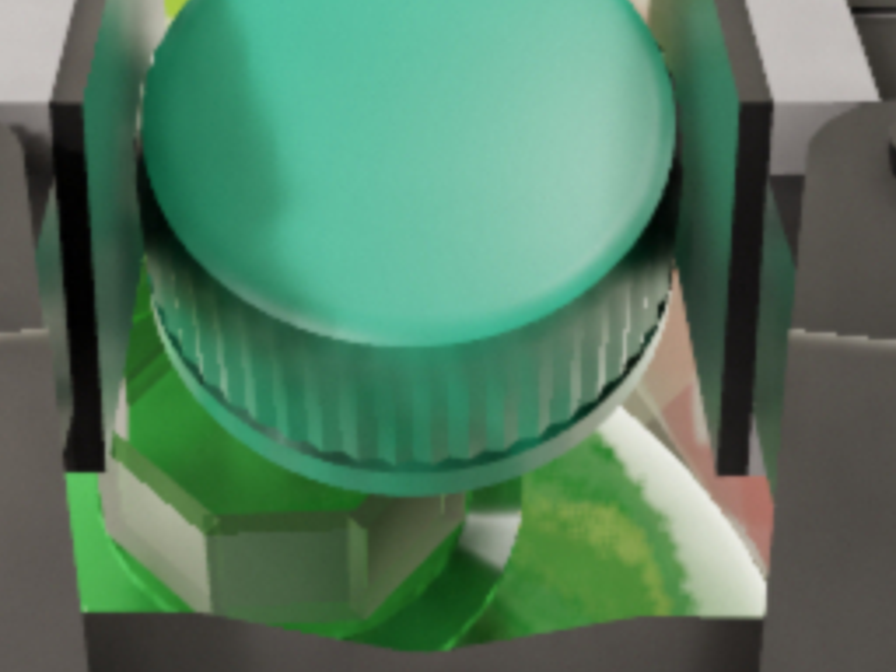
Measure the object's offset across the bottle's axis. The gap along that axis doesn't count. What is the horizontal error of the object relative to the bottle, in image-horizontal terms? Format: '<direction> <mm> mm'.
right 8 mm
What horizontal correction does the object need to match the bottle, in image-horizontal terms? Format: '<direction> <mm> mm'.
left 8 mm
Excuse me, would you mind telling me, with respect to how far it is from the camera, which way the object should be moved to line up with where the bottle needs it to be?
Farther from the camera
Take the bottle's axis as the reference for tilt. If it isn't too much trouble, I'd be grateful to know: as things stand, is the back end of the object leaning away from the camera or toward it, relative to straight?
Toward
